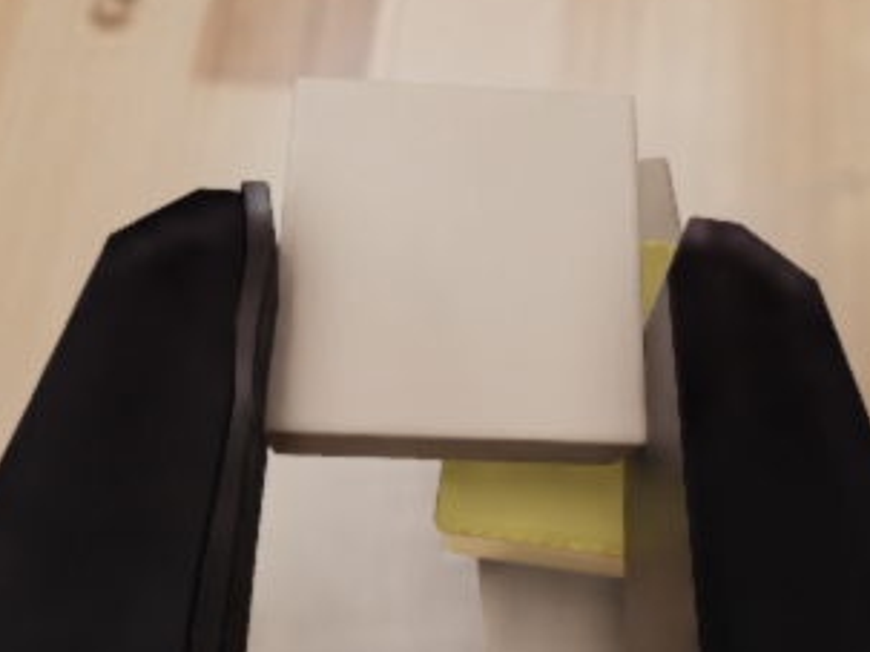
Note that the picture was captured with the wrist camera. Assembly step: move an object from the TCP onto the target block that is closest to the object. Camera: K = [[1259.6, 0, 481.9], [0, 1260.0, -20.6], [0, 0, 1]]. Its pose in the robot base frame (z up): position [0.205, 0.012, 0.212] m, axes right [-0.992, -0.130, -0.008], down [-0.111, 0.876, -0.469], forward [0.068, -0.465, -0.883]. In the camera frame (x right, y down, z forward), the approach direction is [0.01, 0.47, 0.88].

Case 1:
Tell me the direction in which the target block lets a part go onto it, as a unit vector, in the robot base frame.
[0.00, 0.00, -1.00]
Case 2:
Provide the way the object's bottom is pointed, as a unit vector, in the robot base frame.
[0.11, 0.00, -0.99]
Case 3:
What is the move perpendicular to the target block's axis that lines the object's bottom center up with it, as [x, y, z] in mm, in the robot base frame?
[-15.8, 6.0, 0.0]
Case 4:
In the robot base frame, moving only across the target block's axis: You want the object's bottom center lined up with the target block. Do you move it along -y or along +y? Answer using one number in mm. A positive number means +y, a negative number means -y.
+6.0
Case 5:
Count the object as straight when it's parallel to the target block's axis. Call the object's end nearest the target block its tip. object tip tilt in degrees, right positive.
-6
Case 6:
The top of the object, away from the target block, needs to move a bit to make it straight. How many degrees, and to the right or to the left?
6° to the left
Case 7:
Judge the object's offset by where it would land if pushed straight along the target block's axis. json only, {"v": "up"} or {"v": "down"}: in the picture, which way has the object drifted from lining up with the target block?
{"v": "up"}
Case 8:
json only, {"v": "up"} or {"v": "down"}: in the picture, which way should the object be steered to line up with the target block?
{"v": "down"}
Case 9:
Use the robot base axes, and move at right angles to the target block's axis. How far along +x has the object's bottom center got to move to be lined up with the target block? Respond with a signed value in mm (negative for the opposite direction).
-15.8
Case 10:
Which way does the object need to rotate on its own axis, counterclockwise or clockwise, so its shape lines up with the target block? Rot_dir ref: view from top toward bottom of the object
clockwise
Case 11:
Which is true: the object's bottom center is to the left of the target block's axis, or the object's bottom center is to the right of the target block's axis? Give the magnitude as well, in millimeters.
left, 14.9 mm
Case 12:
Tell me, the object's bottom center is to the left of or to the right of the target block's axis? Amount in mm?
left, 14.9 mm
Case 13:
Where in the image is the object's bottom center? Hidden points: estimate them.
(449, 290)
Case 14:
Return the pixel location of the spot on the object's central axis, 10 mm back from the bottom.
(459, 262)
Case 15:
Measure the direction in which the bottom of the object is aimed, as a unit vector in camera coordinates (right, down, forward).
[-0.10, 0.46, 0.88]
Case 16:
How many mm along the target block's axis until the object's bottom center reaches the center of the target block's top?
Unclear when looking along the axis: about 0 to 5 mm. A side view would help.
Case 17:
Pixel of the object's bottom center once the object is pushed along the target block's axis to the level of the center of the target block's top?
(450, 295)
